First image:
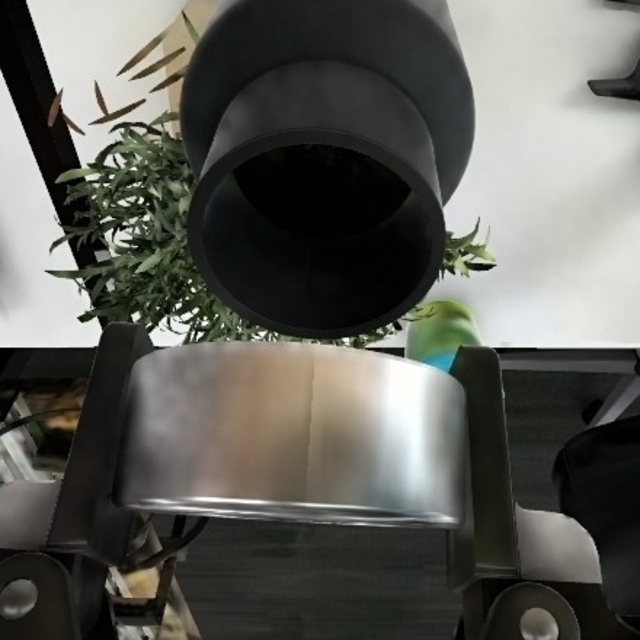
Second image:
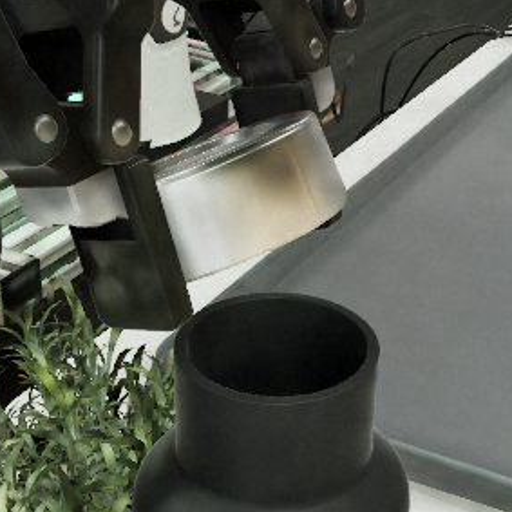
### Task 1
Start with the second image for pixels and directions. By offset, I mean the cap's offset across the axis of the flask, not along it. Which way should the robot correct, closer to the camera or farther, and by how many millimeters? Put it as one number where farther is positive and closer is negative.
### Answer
-8.2 mm

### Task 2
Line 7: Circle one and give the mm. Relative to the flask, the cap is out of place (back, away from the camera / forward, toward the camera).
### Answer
Back, away from the camera, 8.2 mm

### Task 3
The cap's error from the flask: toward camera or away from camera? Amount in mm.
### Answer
Away from camera, 8.2 mm.

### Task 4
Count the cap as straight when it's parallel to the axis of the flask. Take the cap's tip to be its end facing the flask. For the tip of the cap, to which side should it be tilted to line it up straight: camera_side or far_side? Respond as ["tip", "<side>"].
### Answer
["tip", "far_side"]

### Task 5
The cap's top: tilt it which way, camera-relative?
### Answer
Toward the camera.

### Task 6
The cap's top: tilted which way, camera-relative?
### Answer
Away from the camera.

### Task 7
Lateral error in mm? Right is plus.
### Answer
-10.2 mm

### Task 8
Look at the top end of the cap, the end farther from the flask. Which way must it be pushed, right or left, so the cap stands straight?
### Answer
Right

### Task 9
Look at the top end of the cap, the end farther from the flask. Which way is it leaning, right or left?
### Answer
Left

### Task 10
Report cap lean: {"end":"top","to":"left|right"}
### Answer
{"end":"top","to":"left"}
